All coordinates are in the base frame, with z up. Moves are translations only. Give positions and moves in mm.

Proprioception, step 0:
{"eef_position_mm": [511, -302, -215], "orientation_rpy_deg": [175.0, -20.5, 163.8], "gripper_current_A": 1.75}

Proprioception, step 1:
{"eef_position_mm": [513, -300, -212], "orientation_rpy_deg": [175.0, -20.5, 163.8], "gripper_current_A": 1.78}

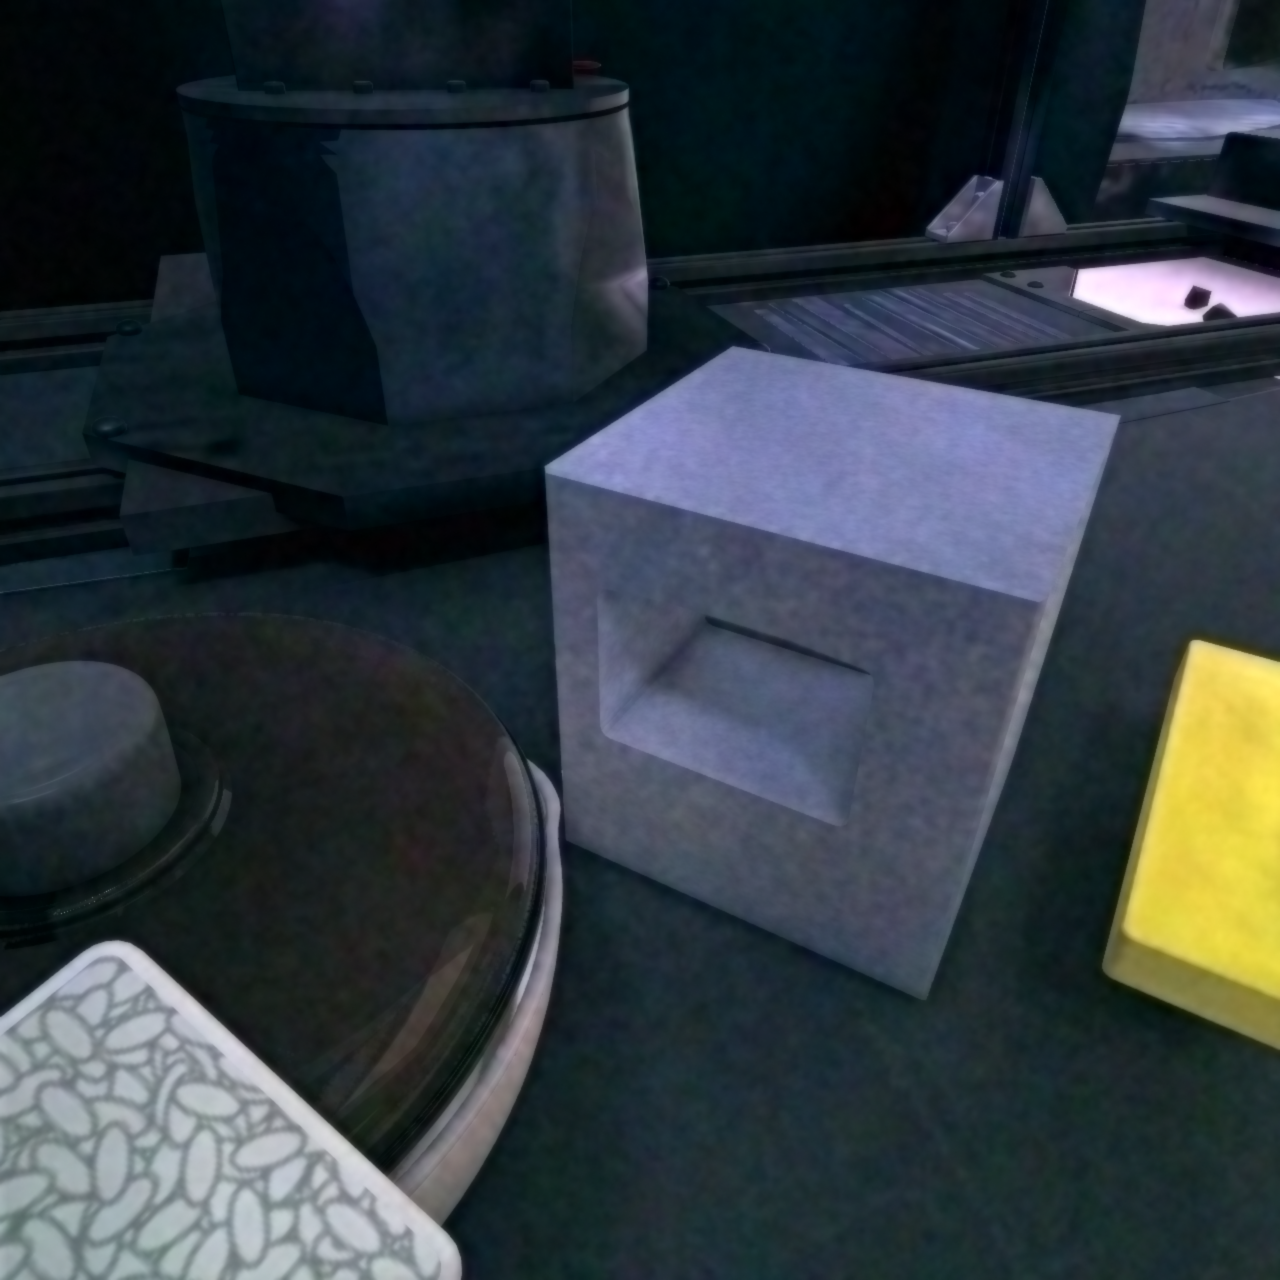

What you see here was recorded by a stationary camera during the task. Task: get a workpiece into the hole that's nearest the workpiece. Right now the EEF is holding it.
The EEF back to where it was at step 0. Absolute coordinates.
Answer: [511, -302, -215]
